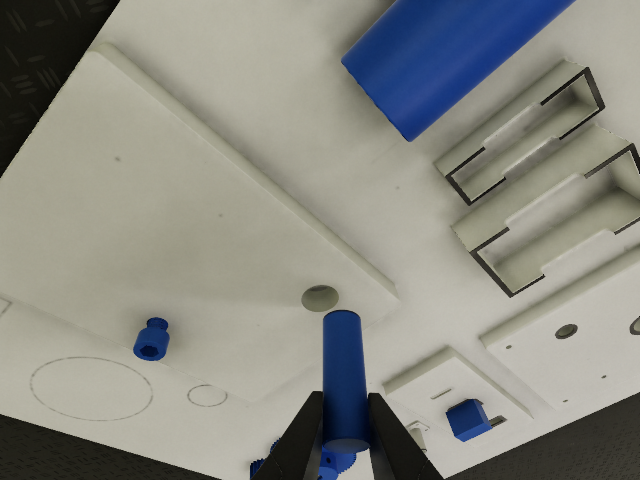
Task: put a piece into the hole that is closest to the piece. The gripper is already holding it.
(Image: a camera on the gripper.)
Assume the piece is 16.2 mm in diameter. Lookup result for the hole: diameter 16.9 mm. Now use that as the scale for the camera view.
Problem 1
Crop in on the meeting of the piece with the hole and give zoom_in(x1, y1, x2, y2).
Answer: zoom_in(190, 210, 460, 480)
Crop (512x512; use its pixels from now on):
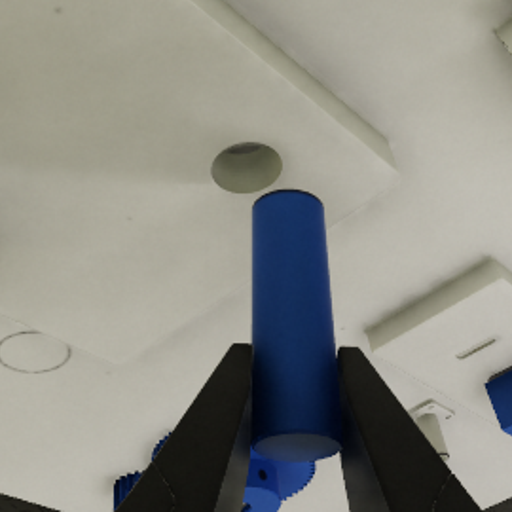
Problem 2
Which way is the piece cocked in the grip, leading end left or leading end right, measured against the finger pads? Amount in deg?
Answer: left, 2°
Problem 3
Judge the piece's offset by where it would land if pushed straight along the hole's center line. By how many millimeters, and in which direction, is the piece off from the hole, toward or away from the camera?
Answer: 2 mm away from the camera
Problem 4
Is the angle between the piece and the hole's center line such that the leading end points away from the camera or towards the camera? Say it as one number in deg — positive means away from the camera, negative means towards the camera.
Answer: -7
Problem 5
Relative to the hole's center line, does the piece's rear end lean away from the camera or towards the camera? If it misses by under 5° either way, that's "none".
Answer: away
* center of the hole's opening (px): (246, 169)
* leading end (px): (287, 208)
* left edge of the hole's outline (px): (211, 175)
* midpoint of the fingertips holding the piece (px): (300, 357)
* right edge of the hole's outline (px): (282, 163)
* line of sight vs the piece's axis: 57°
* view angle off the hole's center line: 46°
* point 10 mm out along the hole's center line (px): (251, 201)
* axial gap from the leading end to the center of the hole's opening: 12 mm
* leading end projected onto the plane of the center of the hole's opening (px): (279, 169)
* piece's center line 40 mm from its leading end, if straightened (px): (321, 378)
